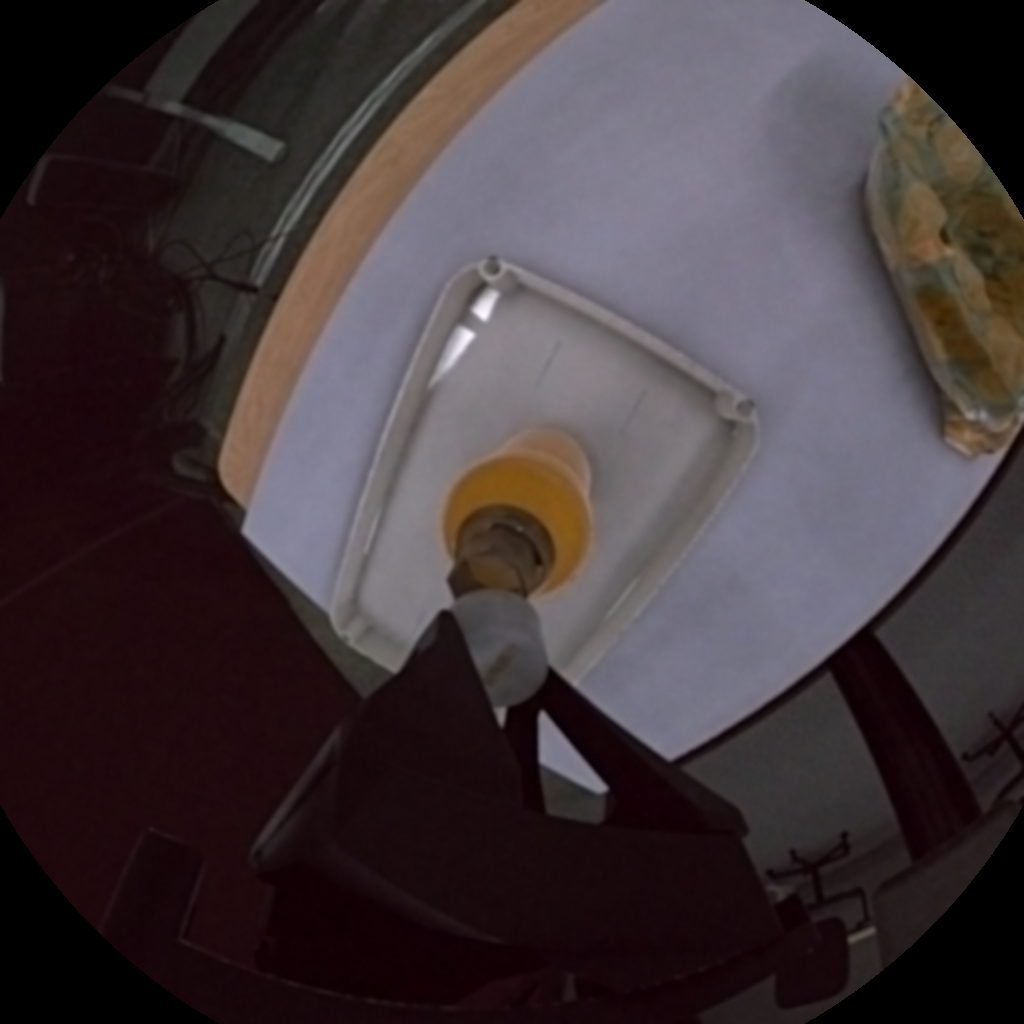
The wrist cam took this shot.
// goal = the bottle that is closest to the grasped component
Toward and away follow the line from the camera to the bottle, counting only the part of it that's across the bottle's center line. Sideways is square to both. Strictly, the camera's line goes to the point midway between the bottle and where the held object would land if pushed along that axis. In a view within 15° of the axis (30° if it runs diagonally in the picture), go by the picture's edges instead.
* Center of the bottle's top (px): (486, 588)
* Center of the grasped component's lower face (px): (491, 631)
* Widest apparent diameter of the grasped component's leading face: 102 px
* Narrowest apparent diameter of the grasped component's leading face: 81 px
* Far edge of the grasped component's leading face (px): (475, 667)
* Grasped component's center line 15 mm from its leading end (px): (492, 663)
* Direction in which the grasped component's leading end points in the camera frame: [-0.08, -0.34, 0.94]
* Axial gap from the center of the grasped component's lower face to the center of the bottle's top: 4.7 mm
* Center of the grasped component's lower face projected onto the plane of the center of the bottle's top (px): (494, 622)

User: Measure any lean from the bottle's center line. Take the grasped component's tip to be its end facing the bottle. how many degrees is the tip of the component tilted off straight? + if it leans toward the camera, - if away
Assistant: -8°

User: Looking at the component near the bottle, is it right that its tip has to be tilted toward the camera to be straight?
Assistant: Yes

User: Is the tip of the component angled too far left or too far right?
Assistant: Too far left

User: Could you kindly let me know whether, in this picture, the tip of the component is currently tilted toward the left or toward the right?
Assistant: The tip is tilted toward the left.

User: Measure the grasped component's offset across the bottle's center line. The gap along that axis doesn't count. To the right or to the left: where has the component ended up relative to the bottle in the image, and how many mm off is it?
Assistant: To the right, 6.7 mm

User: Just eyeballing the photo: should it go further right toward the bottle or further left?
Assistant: It should go further left.

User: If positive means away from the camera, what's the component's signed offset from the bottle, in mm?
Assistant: +11.0 mm

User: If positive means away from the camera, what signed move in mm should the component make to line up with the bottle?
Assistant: -11.0 mm
